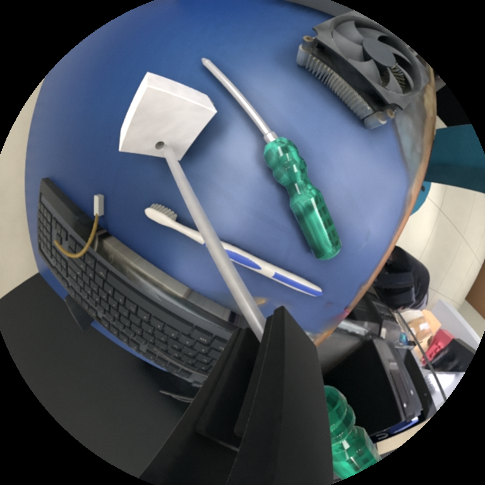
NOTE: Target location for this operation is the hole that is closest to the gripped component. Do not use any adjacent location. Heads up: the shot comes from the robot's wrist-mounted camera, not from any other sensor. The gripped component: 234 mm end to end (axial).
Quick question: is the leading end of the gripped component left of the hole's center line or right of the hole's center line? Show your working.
Leading end at [165, 145], hole at [159, 145]
Gap along the axis ≈ 1.5 mm
Pushed straight in, it lands at [164, 143]
Its miss has a component of 5.1 px right
Scale that way ≈ 1.48 px/mm
Offset = 5.1 / 1.48 = 3.4 mm
=> right
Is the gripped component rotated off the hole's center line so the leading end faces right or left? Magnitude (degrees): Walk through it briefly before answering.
Leading end at [165, 145]
50 mm back along its center line: [188, 192]
If it were straight, that would be at [178, 206]
The difference has a component of 12.3 px right
At about 1.98 px/mm, that's 12.3 / 1.98 = 6.2 mm
Its back end leans asin(6.2 / 50) = 7° that way, so its leading end points left
=> left, 7°
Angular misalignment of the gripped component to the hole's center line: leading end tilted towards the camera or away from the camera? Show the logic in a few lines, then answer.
If it were straight, the gripped component would be seen about 40° from end-on
It's seen about 31° from end-on
Its back end leans 40 - 31 = 9° towards the camera, so its leading end points away from the camera
=> away
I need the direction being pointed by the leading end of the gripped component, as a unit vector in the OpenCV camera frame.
[-0.50, -0.80, 0.33]
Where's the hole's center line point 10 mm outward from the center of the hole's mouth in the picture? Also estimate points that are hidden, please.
[161, 154]
